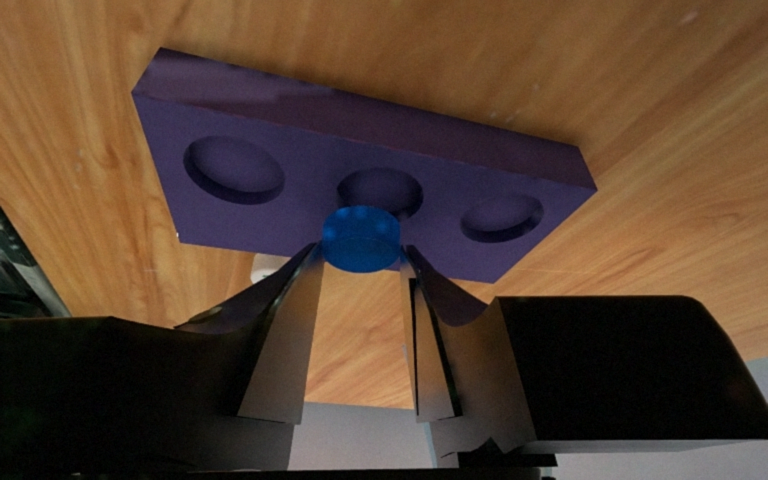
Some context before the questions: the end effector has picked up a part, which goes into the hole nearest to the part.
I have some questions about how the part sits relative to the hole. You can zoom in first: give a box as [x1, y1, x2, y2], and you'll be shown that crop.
[220, 70, 460, 310]
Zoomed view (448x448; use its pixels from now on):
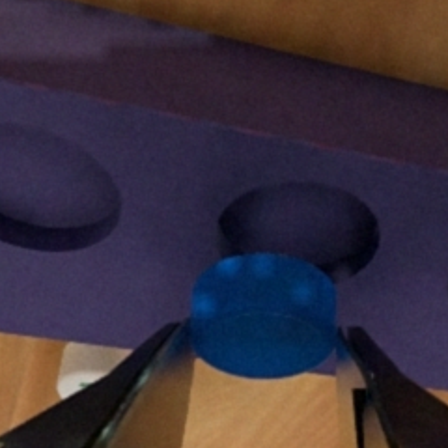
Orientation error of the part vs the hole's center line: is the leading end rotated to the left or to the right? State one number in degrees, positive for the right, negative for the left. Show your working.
Leading end at (264, 298)
10 mm back along its center line: (263, 338)
If it were straight, that would be at (263, 338)
The difference has a component of 0.4 px to the right
At about 4.93 px/mm, that's 0.4 / 4.93 = 0.1 mm
Its tail end leans asin(0.1 / 10) = 1° that way, so its leading end points to the left
So: -1
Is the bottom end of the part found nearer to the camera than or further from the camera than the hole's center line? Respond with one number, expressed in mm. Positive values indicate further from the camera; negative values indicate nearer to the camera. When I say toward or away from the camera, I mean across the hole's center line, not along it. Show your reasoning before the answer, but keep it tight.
Leading end at (264, 298), hole at (297, 241)
Gap along the axis ≈ 13.9 mm
Pushed straight in, it lands at (266, 248)
Its miss has a component of 7.9 px further from the camera
Scale that way ≈ 2.94 px/mm
Offset = 7.9 / 2.94 = 2.7 mm
So: 2.7
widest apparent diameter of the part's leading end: 144 px
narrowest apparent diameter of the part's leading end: 84 px
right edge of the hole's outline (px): (379, 242)
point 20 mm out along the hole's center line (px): (297, 315)
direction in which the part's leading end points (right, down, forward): [-0.02, -0.83, 0.56]
